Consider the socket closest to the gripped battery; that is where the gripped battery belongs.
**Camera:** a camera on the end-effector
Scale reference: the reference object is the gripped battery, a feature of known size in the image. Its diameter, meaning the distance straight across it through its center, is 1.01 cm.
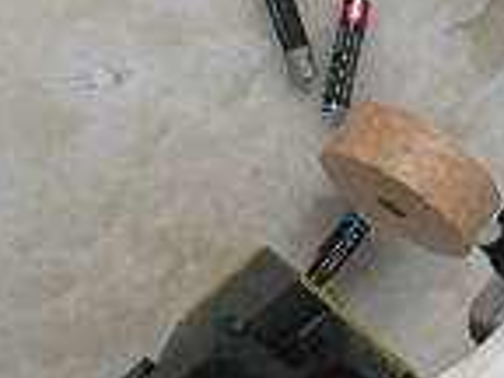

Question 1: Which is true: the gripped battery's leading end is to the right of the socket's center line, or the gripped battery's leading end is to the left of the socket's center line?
left
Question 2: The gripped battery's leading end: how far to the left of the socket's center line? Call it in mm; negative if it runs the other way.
+5.9
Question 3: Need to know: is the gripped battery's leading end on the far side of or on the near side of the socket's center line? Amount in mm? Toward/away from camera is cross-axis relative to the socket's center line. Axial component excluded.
Unclear from this view: probably between 4.0 mm to the far side and 22.0 mm to the far side. A closer look or another angle would help.
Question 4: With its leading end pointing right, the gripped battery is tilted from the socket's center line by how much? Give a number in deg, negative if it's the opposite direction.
+3
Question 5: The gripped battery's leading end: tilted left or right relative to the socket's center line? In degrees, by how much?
3° right
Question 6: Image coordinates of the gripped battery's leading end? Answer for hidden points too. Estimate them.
(359, 219)
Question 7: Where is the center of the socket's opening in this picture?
(391, 207)
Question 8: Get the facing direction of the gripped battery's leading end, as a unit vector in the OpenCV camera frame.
[0.61, -0.79, 0.13]
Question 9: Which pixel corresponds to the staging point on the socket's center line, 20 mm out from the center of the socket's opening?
(355, 259)
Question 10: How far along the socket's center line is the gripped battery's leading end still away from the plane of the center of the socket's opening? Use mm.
7.1 mm
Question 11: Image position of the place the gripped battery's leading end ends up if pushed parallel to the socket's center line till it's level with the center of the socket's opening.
(372, 202)
